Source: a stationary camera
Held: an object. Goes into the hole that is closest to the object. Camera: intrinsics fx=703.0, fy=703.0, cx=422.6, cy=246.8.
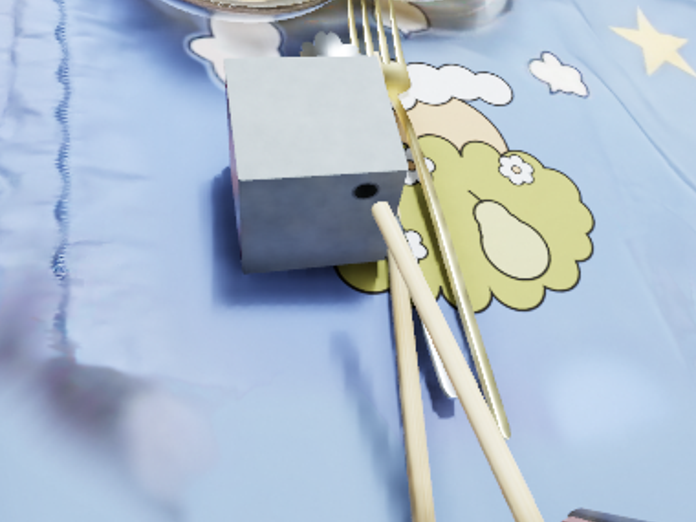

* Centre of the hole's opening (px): [365, 191]
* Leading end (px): [378, 205]
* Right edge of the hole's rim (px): [377, 188]
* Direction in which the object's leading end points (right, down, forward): [-0.39, -0.78, 0.48]
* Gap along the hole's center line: 10.2 mm
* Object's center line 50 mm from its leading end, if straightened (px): [417, 362]
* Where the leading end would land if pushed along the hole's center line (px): [372, 178]
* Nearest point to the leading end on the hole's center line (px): [372, 218]
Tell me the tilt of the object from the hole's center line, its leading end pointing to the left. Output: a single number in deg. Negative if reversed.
10
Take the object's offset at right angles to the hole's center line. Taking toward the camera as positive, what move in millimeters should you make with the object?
-5.5 mm
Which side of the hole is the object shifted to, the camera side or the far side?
The camera side, 5.5 mm.
